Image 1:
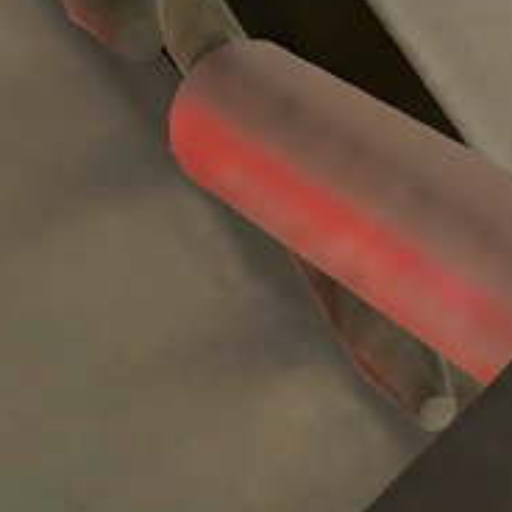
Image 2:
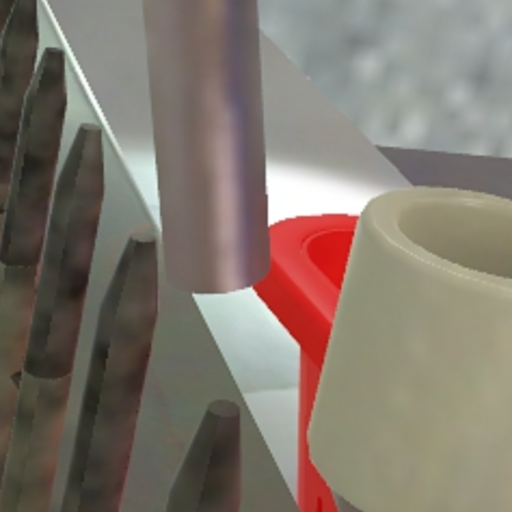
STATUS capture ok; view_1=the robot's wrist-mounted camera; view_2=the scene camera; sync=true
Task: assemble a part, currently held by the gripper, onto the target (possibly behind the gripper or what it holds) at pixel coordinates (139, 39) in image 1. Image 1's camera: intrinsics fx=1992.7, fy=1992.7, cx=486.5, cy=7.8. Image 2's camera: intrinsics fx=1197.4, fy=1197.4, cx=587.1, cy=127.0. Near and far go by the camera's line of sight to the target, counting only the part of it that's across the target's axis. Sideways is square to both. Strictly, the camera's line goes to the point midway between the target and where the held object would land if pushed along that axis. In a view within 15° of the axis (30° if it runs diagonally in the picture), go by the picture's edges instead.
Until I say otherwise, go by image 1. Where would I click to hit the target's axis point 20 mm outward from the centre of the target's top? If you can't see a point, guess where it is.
[196, 143]
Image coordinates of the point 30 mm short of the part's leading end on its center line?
[454, 247]
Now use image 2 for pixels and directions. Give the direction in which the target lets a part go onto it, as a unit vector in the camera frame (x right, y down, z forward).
[-0.26, 0.94, 0.24]
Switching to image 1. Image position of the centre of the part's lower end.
[241, 115]
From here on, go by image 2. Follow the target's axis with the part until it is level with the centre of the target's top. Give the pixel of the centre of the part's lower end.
[190, 402]
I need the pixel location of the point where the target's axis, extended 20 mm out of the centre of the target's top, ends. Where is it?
[256, 261]
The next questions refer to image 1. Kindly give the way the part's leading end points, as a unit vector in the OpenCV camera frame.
[-0.56, -0.24, 0.80]
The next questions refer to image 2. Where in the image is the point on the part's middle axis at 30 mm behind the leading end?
[201, 27]
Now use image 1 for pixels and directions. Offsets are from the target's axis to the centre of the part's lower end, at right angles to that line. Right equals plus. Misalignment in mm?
3.9 mm
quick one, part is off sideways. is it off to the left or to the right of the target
to the right
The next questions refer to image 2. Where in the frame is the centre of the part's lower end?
[218, 270]
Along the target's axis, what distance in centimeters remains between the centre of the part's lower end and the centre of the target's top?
1.79 cm
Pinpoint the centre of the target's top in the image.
[224, 408]
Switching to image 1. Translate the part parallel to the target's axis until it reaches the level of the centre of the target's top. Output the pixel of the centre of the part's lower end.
[186, 26]
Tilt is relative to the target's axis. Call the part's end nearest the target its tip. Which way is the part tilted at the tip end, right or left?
Left
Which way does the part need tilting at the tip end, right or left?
Right
